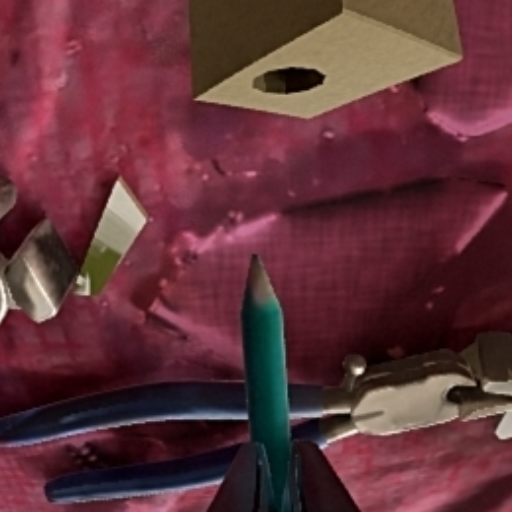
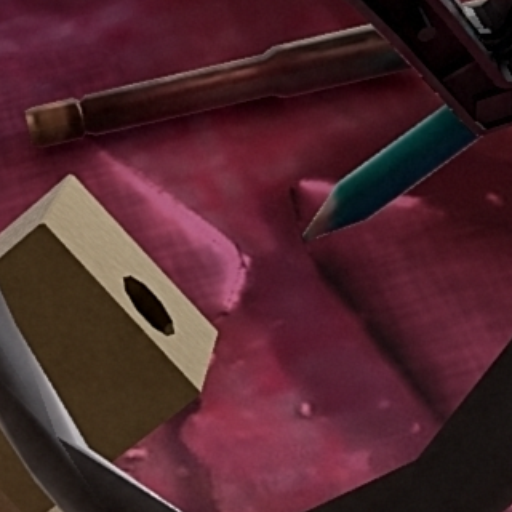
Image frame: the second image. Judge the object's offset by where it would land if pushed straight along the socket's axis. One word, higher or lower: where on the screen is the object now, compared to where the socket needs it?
lower
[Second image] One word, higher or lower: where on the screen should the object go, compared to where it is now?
higher
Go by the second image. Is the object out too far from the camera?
No
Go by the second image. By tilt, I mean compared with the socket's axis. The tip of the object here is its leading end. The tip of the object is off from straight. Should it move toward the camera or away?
away
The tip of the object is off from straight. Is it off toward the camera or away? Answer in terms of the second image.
toward
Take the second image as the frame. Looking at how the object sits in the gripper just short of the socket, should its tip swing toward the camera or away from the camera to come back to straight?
Its tip should swing 2° away from the camera.
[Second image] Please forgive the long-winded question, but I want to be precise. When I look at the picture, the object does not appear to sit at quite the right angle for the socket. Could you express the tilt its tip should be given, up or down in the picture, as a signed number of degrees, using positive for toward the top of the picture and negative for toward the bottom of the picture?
-2°
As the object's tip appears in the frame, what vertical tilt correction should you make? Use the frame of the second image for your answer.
Tip tilted down
